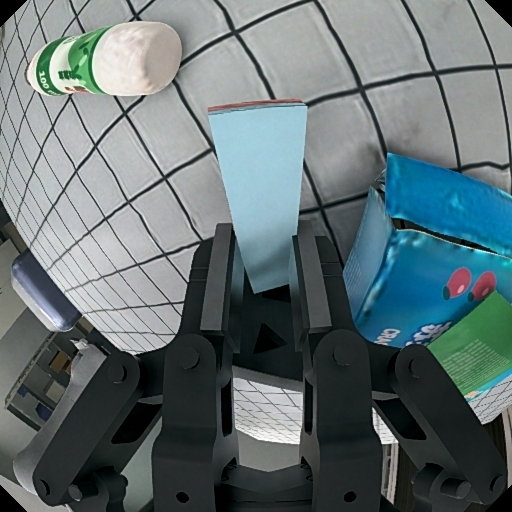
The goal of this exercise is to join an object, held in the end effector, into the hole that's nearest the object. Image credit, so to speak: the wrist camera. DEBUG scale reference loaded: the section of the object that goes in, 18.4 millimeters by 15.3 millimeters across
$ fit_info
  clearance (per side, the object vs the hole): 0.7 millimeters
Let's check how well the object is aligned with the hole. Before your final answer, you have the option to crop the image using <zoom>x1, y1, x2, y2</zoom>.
<zoom>160, 120, 390, 350</zoom>
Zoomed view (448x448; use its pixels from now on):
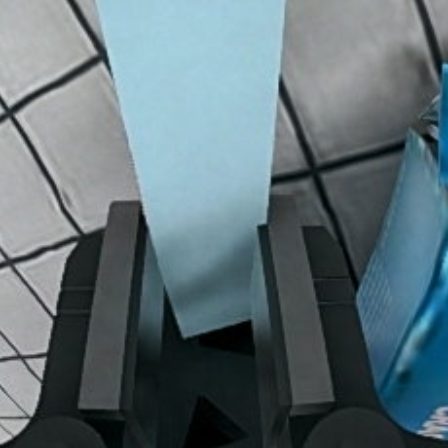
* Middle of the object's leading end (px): (209, 297)
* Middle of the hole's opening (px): (238, 319)
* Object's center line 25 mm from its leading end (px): (207, 242)
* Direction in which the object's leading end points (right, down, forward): [0.06, 0.44, 0.89]
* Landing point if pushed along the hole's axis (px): (209, 306)

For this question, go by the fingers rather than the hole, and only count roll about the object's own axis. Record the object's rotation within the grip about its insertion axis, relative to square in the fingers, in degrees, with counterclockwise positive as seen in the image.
+15°

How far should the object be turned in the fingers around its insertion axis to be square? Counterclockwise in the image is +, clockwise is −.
-15°

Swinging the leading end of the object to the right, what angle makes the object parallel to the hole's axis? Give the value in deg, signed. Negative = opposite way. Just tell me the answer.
0

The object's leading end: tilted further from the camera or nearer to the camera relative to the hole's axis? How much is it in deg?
Further, 12°

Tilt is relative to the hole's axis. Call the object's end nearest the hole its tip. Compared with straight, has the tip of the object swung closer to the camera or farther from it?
farther

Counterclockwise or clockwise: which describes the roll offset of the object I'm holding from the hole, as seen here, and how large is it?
Counterclockwise, 30°.

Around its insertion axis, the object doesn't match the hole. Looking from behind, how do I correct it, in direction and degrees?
Clockwise by 30°

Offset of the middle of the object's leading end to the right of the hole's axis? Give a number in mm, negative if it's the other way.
-6.6

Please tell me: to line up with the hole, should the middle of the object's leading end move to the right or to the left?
Right

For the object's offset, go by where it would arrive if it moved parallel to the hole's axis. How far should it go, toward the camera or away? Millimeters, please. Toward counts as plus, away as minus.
+3.4 mm
